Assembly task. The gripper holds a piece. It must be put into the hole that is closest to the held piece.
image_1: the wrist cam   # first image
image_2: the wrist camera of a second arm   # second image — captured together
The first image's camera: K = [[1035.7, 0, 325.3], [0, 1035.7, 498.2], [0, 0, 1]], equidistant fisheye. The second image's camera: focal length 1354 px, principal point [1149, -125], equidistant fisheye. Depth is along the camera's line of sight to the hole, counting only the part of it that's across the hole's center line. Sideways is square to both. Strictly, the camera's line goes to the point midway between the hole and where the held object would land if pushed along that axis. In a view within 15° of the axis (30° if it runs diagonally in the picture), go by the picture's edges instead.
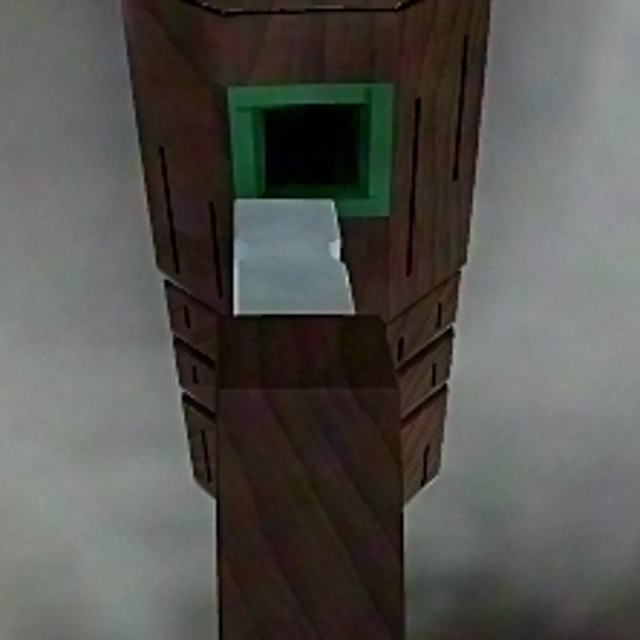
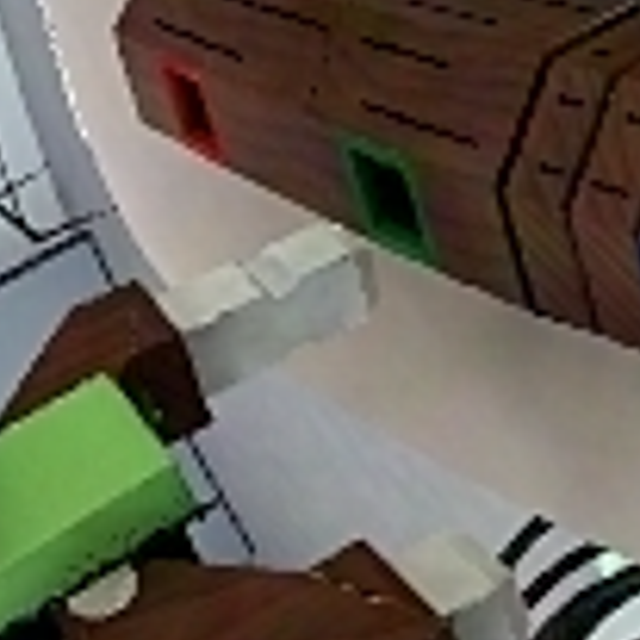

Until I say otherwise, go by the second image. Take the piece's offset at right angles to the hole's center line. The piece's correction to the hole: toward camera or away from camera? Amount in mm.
Away from camera, 2.0 mm.
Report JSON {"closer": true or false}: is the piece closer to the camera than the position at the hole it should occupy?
{"closer": true}
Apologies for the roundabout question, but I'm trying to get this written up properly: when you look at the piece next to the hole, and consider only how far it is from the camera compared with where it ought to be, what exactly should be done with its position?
Move it farther from the camera
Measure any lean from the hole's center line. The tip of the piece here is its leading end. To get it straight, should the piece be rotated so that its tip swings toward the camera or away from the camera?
Away from the camera
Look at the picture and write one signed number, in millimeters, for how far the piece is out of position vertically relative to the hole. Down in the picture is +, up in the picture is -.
+6.1 mm
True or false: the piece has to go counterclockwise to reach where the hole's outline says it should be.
True.
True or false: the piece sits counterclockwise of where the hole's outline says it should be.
False.
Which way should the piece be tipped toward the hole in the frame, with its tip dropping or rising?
rising
